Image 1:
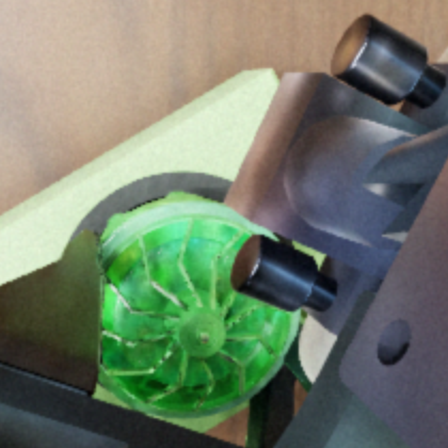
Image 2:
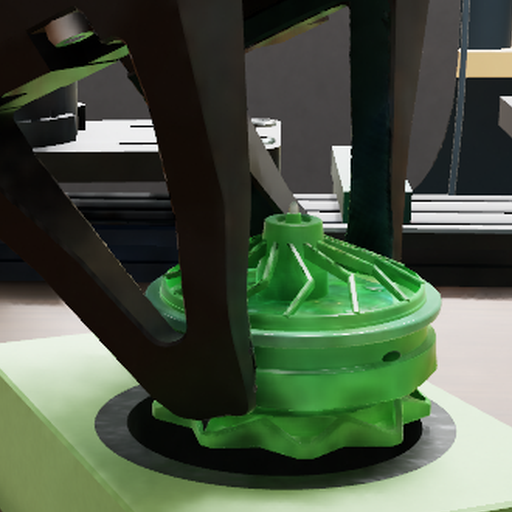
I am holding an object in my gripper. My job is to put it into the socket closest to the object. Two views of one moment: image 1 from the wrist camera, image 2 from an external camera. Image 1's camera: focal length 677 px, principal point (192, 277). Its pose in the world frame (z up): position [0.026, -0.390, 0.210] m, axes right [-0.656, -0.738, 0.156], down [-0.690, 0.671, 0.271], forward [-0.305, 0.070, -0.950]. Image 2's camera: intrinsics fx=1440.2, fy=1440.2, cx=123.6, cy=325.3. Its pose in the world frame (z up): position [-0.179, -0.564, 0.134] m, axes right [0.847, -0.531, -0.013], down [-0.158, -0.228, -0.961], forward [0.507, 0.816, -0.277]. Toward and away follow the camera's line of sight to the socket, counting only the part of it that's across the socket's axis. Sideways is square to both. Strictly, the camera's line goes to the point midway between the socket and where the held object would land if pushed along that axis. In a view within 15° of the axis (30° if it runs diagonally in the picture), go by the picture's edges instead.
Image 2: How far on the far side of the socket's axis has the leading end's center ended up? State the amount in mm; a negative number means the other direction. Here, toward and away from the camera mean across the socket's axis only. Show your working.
Image 2: leading end at (289, 407), socket at (273, 420)
Image 1: leading end at (177, 288), socket at (181, 295)
Let g be the gap along the axis, d the offset away from image 2's camera, and s the offset to the right in image 2
s ≈ 2.7 mm
In image 2 it looks 2.4 mm out along the axis: 0.94 g + 0.34 d = 2.4
In image 1 it looks -0.1 mm across the axis (right is positive): -0.94 d + 0.35 s = -0.1
Solving: g = 2.2 mm, d = 1.1 mm
Answer: 1.1
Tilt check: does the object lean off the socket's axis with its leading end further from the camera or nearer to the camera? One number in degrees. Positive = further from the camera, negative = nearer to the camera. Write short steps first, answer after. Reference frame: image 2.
If it were straight, the object would be seen about 71° from end-on
It's seen about 70° from end-on
Its tail end leans 71 - 70 = 1° nearer to the camera, so its leading end points further from the camera
Answer: 1
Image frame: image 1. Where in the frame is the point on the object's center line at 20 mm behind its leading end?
(191, 313)
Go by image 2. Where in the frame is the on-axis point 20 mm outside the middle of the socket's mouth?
(275, 312)
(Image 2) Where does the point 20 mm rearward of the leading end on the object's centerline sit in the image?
(291, 299)
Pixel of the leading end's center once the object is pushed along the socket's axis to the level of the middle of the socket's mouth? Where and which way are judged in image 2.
(288, 418)
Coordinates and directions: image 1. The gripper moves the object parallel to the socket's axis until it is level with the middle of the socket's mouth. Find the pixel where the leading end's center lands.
(176, 286)
